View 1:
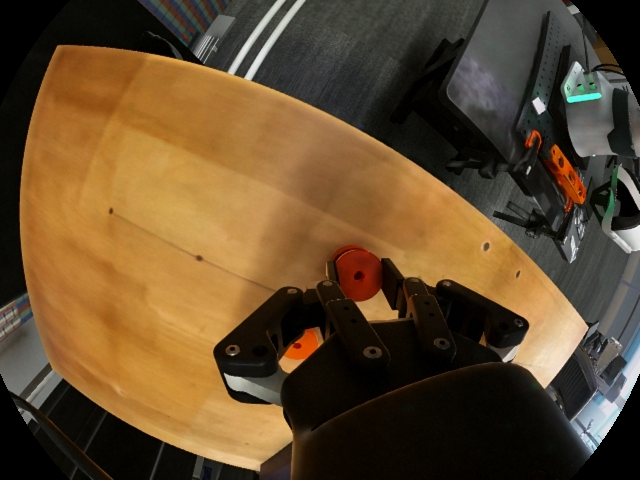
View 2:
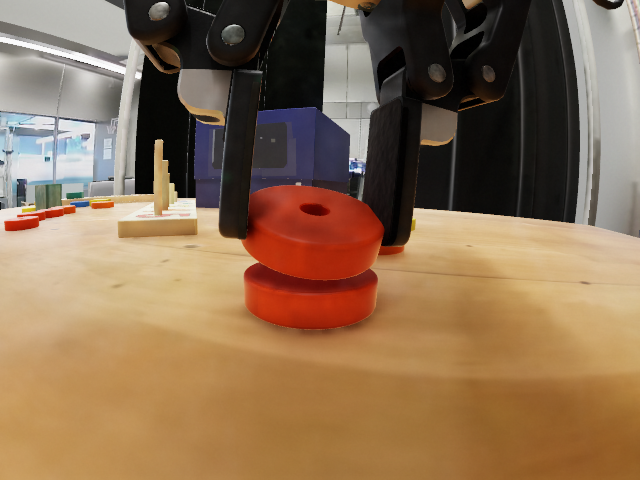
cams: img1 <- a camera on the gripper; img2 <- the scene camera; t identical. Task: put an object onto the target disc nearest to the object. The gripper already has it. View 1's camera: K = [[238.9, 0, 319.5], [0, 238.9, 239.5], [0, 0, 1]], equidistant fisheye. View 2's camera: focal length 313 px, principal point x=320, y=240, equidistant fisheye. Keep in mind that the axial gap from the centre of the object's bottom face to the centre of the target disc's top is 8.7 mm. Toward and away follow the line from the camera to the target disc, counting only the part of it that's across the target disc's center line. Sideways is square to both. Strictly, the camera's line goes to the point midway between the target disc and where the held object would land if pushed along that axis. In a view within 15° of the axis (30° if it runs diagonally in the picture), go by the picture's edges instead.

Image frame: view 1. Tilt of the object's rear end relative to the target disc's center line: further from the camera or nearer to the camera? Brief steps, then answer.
Leading end at x=357, y=274
10 mm back along its center line: x=359, y=276
If it were straight, that would be at x=360, y=280
The difference has a component of 3.9 px nearer to the camera
At about 1.24 px/mm, that's 3.9 / 1.24 = 3.1 mm
Its rear end leans asin(3.1 / 10) = 18° that way, so its leading end points further from the camera
Answer: nearer
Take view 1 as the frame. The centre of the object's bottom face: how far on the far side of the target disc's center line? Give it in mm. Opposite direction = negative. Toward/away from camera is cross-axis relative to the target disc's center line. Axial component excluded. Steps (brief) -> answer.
View 1: leading end at x=357, y=274, target disc at x=353, y=270
View 2: leading end at x=309, y=240, target disc at x=310, y=271
Let g be the gap along the axis, d the offset away from view 1's camera, and s the offset to the right in view 1
s ≈ 1.0 mm
In view 1 it looks 3.8 mm out along the axis: 0.46 g + 0.89 d - 0.01 s = 3.8
In view 2 it looks 8.2 mm out along the axis: 0.96 g + 0.21 d - 0.17 s = 8.2
Solving: g = 8.8 mm, d = -0.3 mm
Answer: -0.3
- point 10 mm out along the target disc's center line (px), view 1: x=356, y=276
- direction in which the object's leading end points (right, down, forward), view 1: [-0.02, 0.03, 1.00]
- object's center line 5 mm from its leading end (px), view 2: x=312, y=223
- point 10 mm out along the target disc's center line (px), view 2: x=312, y=235
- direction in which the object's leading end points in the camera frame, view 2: [-0.16, 0.87, 0.47]
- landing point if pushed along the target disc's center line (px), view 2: x=308, y=271
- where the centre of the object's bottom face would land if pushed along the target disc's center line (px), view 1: x=354, y=270
